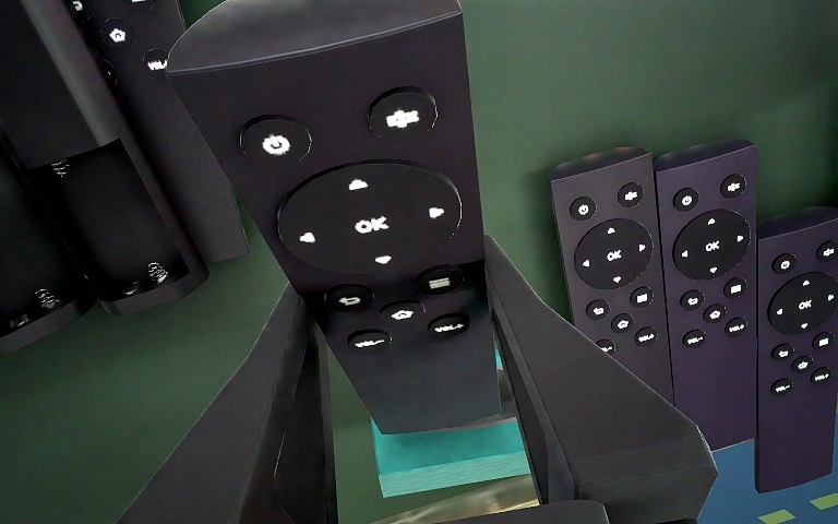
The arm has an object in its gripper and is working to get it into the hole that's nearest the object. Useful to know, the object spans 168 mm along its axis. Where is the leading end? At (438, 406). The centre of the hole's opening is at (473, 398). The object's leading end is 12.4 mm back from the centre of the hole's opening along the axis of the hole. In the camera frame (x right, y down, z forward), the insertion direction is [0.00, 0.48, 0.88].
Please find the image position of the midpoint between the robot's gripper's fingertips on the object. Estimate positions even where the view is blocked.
(395, 268)
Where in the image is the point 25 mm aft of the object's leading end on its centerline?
(429, 380)
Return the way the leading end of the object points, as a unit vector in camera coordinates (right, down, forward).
[0.14, 0.52, 0.84]
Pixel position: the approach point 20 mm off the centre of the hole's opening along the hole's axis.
(477, 380)
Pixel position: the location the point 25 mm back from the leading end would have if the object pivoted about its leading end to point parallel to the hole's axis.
(440, 384)
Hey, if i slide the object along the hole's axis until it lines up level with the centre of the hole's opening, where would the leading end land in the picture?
(437, 416)
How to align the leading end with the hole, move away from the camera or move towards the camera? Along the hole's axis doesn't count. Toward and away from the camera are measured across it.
Away
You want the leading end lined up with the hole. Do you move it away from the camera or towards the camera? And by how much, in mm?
9 mm away
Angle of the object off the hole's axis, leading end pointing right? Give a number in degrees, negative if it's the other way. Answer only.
8.3
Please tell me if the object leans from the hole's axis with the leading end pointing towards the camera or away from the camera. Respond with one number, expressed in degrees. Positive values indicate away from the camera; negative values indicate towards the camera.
-1.3
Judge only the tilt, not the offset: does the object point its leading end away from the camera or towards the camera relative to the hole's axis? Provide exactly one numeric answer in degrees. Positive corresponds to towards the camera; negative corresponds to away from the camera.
1.3
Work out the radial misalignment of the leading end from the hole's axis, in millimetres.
15
